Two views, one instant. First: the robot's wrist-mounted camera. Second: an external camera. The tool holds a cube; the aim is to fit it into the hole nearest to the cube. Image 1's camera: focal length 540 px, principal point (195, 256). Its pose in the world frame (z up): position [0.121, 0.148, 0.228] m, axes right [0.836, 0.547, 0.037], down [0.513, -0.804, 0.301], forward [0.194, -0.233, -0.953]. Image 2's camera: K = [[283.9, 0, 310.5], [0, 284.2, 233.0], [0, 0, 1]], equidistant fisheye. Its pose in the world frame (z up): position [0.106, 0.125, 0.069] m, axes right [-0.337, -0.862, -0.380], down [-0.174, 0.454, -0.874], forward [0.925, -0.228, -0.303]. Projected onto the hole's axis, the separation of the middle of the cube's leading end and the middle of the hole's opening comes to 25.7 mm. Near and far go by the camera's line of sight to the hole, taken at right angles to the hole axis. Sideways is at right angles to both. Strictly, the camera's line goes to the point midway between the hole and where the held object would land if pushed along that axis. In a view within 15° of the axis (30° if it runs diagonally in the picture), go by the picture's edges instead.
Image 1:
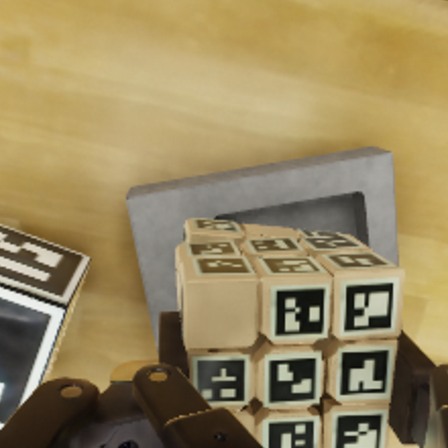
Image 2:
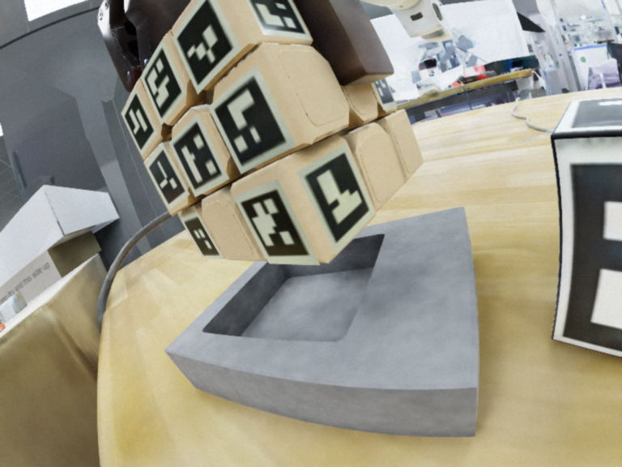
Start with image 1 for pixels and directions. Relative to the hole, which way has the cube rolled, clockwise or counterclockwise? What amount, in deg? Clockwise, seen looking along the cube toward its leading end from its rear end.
clockwise, 15°
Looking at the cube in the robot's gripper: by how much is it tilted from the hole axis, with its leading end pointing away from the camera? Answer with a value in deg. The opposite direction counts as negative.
1
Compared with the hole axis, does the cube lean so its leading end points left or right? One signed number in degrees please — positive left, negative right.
1
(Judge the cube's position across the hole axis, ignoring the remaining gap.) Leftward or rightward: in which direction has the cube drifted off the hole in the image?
Leftward
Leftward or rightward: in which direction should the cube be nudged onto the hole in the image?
Rightward
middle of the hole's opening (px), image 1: (297, 274)
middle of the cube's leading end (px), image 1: (256, 300)
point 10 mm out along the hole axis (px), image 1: (302, 283)
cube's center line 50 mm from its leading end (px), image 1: (283, 367)
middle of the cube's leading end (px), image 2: (313, 211)
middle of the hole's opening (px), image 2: (297, 282)
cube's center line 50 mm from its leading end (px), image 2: (244, 59)
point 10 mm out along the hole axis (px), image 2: (286, 259)
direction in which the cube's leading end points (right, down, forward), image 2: [0.39, 0.87, 0.31]
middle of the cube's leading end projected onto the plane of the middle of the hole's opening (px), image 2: (342, 281)
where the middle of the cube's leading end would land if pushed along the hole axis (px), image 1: (246, 276)
